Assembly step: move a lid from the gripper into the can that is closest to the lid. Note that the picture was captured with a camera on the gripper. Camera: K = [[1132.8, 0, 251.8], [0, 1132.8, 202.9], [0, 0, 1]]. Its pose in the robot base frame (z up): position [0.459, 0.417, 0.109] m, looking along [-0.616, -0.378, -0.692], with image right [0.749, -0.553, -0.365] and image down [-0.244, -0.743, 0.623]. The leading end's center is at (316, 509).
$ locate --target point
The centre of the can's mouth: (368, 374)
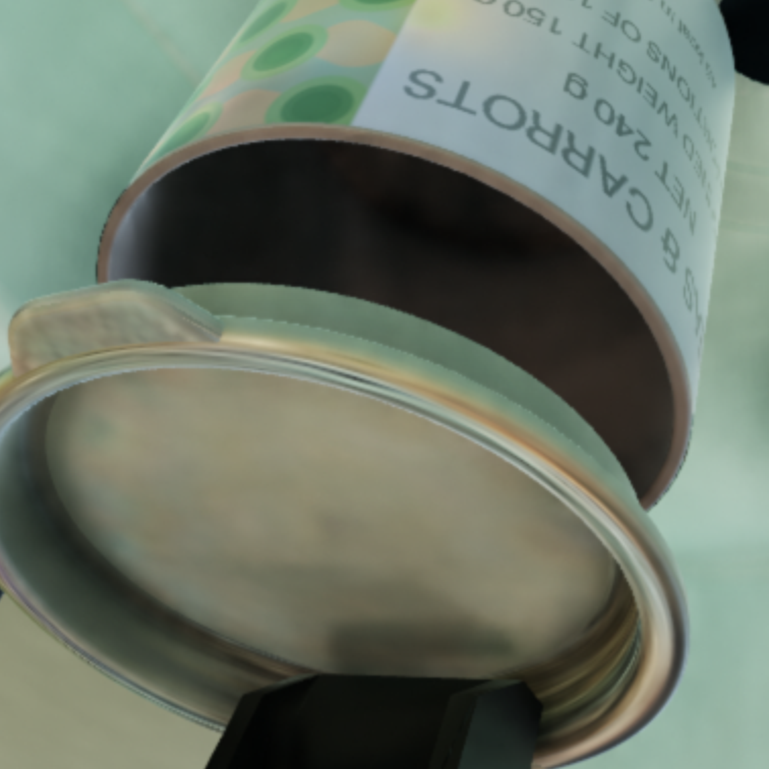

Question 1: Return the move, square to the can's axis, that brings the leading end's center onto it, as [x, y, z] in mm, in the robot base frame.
[0.1, 0.5, 0.0]

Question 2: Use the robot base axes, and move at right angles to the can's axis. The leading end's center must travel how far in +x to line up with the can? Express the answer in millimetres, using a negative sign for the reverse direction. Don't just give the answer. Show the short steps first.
Move right ≈ -0.3 mm, along [0.69, -0.72, 0.00]
Move away from the camera ≈ -0.4 mm, along [-0.72, -0.69, 0.00]
x: -0.3 × 0.69 + -0.4 × -0.72 = 0.1 mm
Final answer: 0.1

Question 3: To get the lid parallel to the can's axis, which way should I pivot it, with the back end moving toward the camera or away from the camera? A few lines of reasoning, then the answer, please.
If it were straight, the lid would be seen about 58° from end-on
It's seen about 57° from end-on
Its back end leans 58 - 57 = 1° toward the camera, so its leading end points away from the camera
Final answer: Away

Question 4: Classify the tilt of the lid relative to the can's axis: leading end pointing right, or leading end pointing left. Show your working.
Leading end at (316, 509)
10 mm back along its center line: (290, 605)
If it were straight, that would be at (278, 602)
The difference has a component of 12.0 px right
At about 11.65 px/mm, that's 12.0 / 11.65 = 1.0 mm
Its back end leans asin(1.0 / 10) = 6° that way, so its leading end points left
Final answer: Left

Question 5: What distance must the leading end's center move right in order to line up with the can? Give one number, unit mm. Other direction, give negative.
-0.3

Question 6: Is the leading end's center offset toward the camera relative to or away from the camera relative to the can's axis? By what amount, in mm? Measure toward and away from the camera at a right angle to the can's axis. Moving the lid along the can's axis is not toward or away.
Away, 0.4 mm

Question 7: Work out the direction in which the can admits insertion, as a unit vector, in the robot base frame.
[0.00, 0.00, -1.00]

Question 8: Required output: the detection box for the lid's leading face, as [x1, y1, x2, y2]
[25, 280, 647, 678]

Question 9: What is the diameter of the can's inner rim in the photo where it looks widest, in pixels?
592 px

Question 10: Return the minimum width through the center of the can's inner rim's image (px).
374 px

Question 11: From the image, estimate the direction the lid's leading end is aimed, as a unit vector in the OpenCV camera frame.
[0.26, -0.64, 0.72]

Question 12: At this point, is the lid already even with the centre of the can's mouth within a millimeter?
No

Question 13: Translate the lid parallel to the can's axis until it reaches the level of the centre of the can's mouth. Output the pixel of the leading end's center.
(369, 377)

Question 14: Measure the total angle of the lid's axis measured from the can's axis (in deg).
6°
